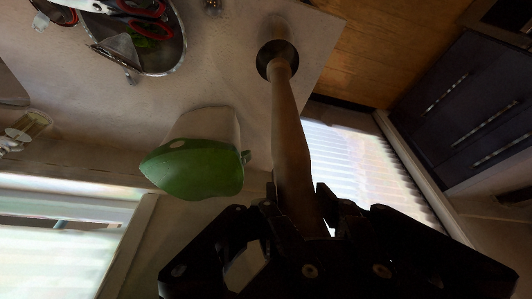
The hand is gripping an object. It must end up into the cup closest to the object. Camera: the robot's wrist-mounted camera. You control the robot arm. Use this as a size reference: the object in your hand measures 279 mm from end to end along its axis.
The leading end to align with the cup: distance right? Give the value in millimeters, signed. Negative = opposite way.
+0.4
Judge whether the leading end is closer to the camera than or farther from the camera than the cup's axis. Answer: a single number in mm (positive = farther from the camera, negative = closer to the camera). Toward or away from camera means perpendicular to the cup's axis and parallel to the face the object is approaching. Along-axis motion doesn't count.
-7.2
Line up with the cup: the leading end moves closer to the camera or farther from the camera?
Farther
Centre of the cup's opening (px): (277, 62)
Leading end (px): (278, 69)
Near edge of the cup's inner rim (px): (274, 39)
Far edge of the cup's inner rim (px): (280, 82)
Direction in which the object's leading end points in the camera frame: [-0.02, -0.75, 0.66]
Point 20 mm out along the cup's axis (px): (278, 67)
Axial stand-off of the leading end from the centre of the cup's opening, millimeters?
Unclear from this far: roughly 23 to 61 mm. A closer look would help.
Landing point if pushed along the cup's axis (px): (276, 58)
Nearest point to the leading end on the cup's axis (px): (279, 73)
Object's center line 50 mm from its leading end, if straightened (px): (280, 84)
